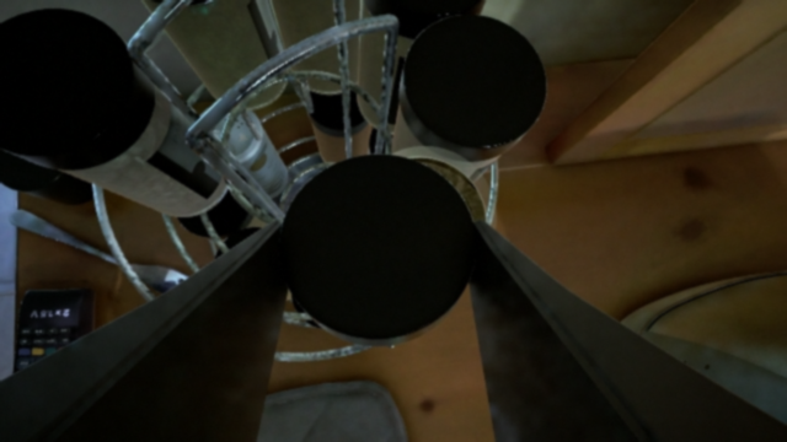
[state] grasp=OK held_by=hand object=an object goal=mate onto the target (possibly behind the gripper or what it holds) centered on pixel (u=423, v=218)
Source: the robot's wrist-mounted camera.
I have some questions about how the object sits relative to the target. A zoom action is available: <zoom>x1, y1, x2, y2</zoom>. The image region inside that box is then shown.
<zoom>190, 62, 570, 442</zoom>
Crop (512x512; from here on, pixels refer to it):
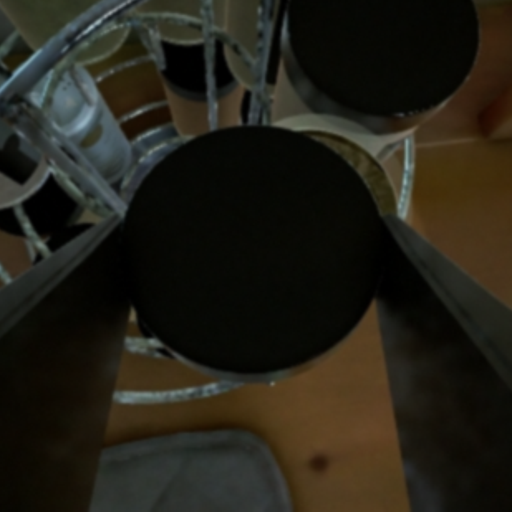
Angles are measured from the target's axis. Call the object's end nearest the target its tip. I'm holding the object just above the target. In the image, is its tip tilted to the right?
Yes
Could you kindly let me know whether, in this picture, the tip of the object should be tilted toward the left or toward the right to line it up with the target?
The tip should be tilted toward the left.
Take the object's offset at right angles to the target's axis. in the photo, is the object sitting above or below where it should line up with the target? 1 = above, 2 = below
2
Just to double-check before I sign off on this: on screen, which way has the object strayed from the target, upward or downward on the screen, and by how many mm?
Downward, 12.9 mm
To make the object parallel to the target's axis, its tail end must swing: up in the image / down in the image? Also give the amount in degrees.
down, 13°
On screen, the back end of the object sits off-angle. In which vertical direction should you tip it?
Down
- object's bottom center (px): [254, 260]
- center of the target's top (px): [313, 211]
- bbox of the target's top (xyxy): [227, 129, 397, 297]
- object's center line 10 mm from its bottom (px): [252, 240]
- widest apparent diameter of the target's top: 173 px
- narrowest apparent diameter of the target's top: 166 px
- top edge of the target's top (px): [312, 128]
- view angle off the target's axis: 15°
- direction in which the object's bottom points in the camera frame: [0.00, 0.41, 0.91]
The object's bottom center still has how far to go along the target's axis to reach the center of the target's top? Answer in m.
Can't tell exactly from nearly end-on: probably 0.0050 to 0.0180 m. A look from the side would help.
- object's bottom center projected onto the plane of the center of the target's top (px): [250, 267]
